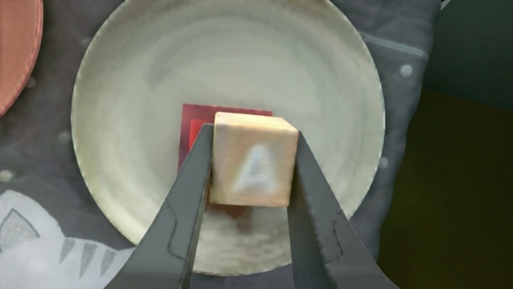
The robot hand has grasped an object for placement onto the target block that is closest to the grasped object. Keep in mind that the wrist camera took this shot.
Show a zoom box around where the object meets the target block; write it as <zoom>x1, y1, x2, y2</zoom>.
<zoom>130, 60, 330, 260</zoom>
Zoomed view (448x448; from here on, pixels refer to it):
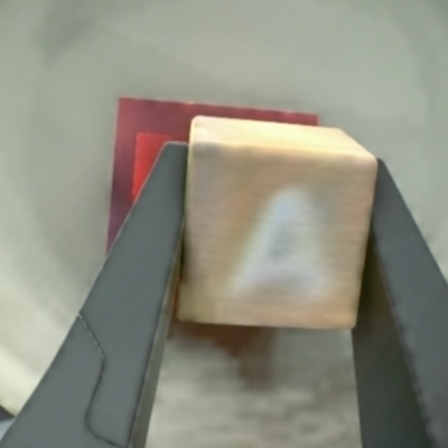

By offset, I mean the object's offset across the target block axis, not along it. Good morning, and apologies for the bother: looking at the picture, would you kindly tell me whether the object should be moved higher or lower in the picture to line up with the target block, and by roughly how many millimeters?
Lower, by 3.6 mm

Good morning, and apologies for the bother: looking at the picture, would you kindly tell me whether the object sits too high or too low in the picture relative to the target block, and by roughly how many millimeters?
Too high, by 3.6 mm

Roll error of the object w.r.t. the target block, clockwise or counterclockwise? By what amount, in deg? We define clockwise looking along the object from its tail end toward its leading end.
0 deg

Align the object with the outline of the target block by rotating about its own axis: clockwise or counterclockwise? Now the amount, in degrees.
0 deg

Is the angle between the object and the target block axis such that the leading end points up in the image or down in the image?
up

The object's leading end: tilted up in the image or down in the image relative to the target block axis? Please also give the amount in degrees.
12 deg up

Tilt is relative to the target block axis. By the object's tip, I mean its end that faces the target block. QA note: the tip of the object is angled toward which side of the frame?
Left

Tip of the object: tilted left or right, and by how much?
Left by 4°
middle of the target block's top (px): [204, 212]
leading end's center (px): [261, 195]
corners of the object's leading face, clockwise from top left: [192, 114], [343, 128], [325, 271], [180, 261]
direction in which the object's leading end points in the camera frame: [-0.11, -0.24, 0.97]
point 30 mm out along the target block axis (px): [191, 224]

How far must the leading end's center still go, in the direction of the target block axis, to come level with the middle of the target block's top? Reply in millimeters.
Unclear from nearly end-on: probably 0 to 16 mm. A look from the side would settle it.
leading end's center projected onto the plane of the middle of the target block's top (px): [261, 194]
